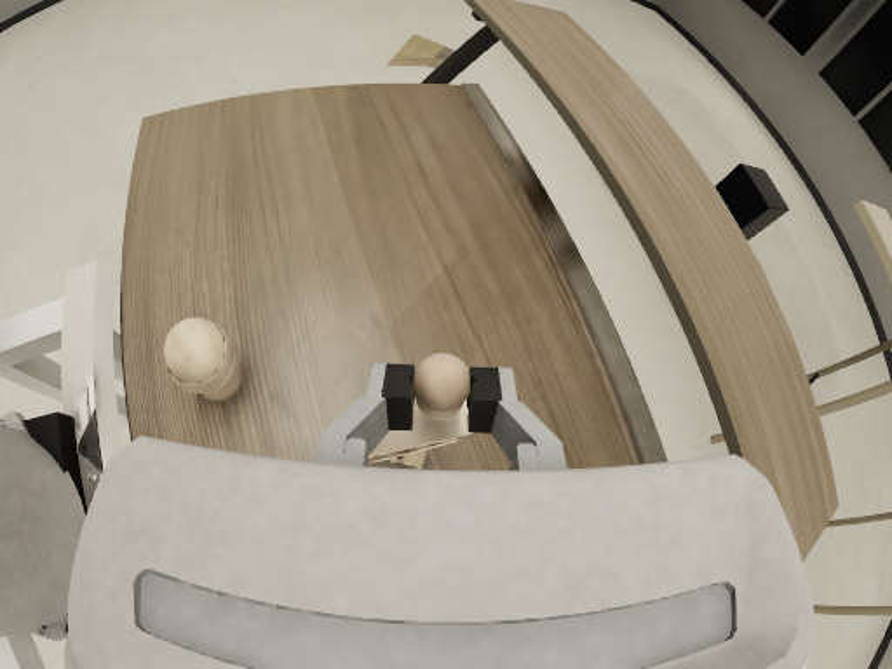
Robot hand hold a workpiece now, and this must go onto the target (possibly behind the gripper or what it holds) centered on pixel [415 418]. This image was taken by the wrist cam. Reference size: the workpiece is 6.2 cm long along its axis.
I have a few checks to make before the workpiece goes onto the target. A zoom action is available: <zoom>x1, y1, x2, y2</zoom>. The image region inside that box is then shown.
<zoom>320, 280, 580, 540</zoom>
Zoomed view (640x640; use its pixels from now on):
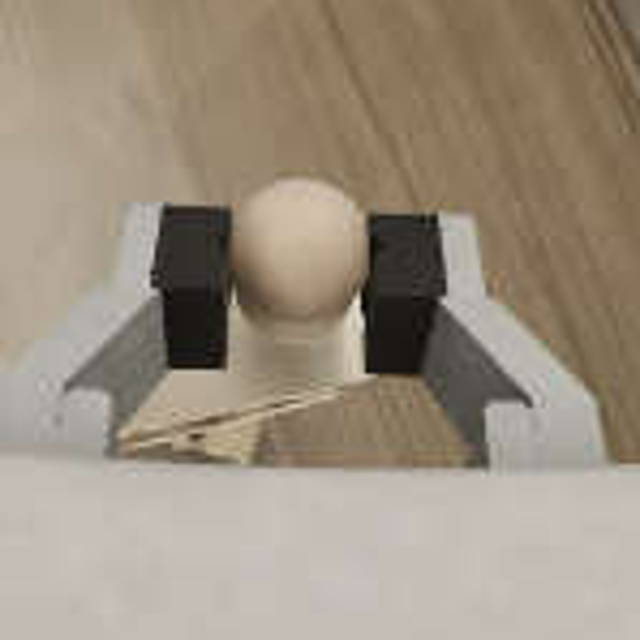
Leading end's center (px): x=293, y=283
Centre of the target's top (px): x=235, y=339
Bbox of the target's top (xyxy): [78, 247, 385, 436]
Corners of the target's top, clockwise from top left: x=78, y=300, x=351, y=247, x=385, y=373, x=108, y=436
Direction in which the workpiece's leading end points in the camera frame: [-0.09, 0.22, 0.97]

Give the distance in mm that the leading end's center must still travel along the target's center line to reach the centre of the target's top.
Unclear when looking along the axis: roughly 12 to 33 mm. A side view would help.
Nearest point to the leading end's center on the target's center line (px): x=253, y=322
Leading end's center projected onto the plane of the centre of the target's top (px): x=272, y=303

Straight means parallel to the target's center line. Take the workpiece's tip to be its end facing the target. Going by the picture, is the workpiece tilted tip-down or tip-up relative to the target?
tip-up

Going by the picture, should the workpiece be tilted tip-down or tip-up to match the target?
tip-down

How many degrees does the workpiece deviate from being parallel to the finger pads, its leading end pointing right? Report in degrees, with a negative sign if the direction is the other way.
-3

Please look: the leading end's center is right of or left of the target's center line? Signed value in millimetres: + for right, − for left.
+7.9

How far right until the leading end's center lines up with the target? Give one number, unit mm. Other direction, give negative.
-7.9

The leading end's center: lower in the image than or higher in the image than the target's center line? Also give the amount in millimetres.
8.2 mm higher

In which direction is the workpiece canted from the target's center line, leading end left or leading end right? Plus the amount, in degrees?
9° right
